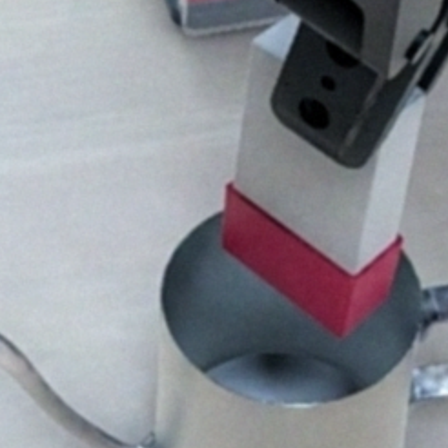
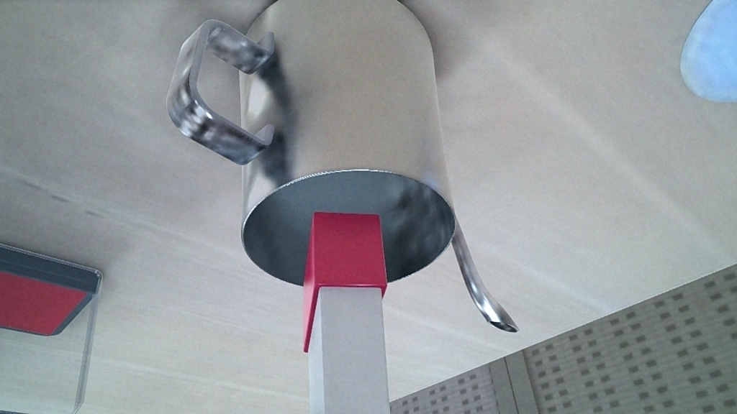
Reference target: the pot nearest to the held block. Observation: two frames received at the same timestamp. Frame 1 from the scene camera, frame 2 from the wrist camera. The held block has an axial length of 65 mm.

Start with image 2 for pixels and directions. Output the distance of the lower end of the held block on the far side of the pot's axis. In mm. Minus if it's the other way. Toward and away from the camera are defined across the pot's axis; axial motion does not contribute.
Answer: -0.7
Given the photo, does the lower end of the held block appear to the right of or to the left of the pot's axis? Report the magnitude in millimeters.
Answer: Left, 3.8 mm
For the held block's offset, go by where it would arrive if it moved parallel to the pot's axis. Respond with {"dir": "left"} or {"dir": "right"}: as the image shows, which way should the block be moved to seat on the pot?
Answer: {"dir": "right"}
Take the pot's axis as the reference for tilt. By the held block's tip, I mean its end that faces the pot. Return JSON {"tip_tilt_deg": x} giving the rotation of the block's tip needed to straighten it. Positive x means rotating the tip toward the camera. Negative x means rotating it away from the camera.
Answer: {"tip_tilt_deg": 2}
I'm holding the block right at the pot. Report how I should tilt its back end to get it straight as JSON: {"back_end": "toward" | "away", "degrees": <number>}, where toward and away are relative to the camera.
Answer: {"back_end": "away", "degrees": 2}
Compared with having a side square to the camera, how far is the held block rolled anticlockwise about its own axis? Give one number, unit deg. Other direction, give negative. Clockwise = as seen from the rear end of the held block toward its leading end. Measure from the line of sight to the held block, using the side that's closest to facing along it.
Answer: -8
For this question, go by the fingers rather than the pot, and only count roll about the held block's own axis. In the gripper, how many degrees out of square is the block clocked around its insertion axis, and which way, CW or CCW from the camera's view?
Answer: 9° CW
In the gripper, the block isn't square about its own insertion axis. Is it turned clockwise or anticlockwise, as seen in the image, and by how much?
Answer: clockwise, 9°
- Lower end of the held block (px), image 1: x=303, y=271
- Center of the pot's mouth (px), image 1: x=291, y=294
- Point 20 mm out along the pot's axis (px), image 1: x=295, y=241
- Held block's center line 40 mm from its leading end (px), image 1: x=322, y=156
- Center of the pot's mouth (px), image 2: x=350, y=238
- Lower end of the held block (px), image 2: x=338, y=253
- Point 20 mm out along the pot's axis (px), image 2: x=354, y=298
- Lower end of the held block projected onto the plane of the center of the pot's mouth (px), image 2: x=337, y=238
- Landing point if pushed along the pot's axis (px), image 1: x=301, y=285
